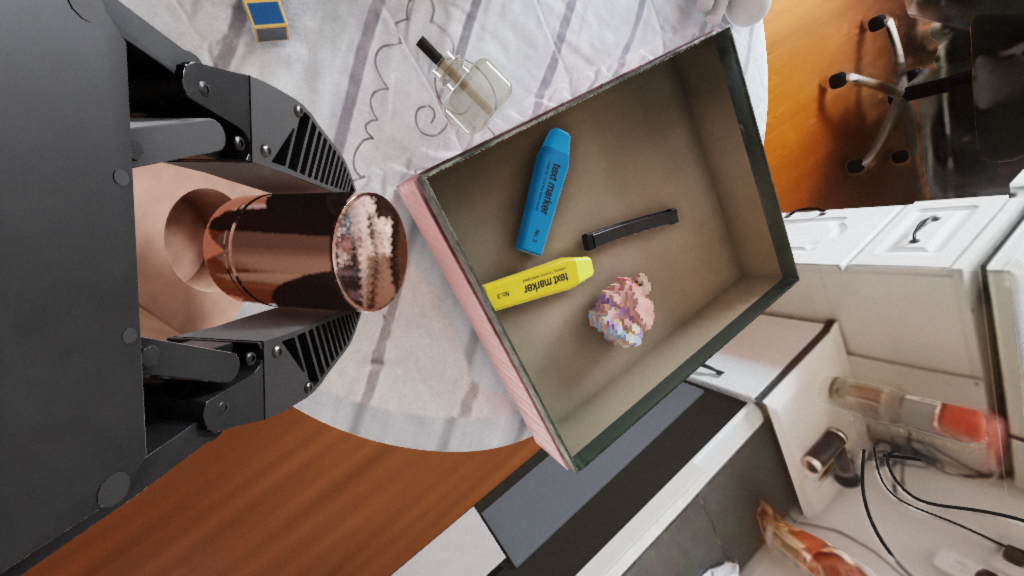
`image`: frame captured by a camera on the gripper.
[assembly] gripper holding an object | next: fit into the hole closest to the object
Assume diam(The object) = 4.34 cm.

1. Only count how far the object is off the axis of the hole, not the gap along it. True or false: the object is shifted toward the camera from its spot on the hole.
True

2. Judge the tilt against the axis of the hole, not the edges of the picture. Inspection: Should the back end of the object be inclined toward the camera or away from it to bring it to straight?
The back end should be inclined 11° away from the camera.

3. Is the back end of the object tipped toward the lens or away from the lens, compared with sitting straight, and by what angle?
Toward the lens, 11°

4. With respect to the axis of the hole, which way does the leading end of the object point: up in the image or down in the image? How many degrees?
1° down

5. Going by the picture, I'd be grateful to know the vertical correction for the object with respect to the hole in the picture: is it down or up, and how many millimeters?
Up, 3.3 mm

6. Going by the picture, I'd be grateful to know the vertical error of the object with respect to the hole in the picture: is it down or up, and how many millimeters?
Down, 3.3 mm
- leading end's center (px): [255, 250]
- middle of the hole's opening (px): [212, 240]
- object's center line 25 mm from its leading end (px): [304, 251]
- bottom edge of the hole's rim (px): [212, 291]
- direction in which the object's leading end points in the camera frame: [-0.95, -0.04, 0.32]
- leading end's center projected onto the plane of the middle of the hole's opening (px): [184, 247]
